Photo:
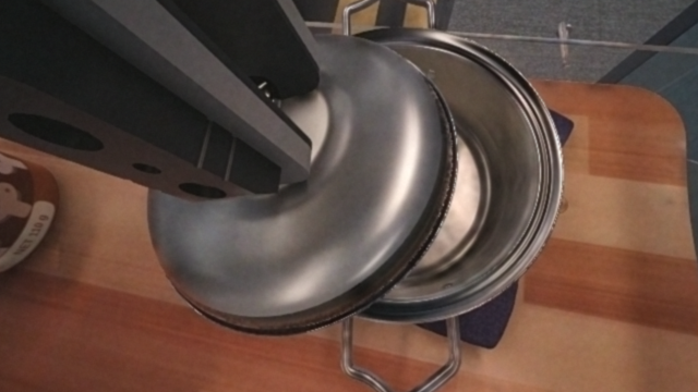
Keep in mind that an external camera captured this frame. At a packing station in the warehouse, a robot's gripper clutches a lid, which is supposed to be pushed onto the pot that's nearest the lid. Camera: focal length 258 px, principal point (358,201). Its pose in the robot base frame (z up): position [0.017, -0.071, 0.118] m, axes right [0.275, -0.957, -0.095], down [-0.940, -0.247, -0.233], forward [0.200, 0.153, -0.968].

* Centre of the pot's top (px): (394,157)
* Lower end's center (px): (289,159)
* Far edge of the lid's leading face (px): (265,58)
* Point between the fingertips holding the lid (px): (260,105)
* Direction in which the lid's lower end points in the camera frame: [0.23, 0.35, 0.91]
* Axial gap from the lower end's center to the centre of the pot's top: 10.9 mm
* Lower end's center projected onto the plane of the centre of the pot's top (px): (301,172)
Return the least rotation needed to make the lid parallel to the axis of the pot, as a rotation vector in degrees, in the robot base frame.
[10, -5, 0]
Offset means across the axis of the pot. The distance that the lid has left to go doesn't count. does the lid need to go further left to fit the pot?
no
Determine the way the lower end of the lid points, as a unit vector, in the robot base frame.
[-0.08, -0.17, -0.98]
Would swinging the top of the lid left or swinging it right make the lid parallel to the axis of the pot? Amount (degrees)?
Right, 5.1°
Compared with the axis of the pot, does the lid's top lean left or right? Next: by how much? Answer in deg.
Left, 5.1°
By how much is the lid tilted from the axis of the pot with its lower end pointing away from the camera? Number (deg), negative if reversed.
-9.7
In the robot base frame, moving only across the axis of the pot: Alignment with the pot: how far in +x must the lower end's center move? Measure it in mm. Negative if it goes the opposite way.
12.2
